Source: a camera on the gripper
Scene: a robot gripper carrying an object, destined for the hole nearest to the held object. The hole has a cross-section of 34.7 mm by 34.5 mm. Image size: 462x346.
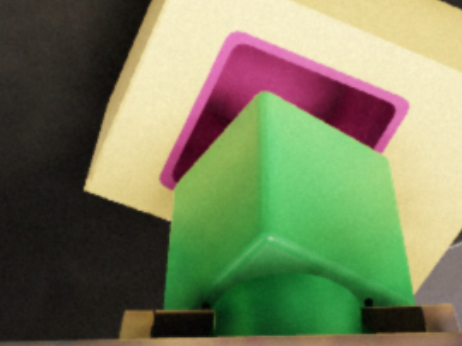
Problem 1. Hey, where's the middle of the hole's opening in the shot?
[281, 144]
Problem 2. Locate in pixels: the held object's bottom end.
[280, 172]
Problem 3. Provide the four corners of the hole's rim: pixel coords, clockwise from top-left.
[236, 39], [400, 106], [319, 235], [168, 179]
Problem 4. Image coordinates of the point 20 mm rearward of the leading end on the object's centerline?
[283, 250]
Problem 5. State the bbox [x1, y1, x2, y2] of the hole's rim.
[168, 39, 400, 235]
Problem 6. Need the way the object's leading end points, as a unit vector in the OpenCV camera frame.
[0.00, -0.65, 0.76]
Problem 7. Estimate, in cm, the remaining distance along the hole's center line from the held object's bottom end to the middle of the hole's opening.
0.58 cm
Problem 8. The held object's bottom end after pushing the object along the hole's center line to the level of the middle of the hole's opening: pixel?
[280, 156]
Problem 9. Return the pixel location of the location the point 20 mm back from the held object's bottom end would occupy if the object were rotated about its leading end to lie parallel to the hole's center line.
[283, 237]
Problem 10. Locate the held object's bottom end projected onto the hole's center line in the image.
[281, 160]
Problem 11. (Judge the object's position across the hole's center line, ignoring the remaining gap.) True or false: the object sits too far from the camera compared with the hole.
True
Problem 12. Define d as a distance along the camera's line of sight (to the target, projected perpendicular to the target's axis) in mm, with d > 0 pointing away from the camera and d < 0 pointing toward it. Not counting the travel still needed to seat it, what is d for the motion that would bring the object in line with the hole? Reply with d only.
-2.9
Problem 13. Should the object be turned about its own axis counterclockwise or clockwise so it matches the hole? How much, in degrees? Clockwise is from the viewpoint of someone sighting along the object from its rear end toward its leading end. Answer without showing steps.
Counterclockwise, 11°
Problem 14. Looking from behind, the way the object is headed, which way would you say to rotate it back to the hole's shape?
Counterclockwise.
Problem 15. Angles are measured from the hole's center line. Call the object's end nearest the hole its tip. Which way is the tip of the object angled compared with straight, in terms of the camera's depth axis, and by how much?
Toward the camera, 9°
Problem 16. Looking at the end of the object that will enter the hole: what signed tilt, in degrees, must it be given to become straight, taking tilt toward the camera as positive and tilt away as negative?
-9°
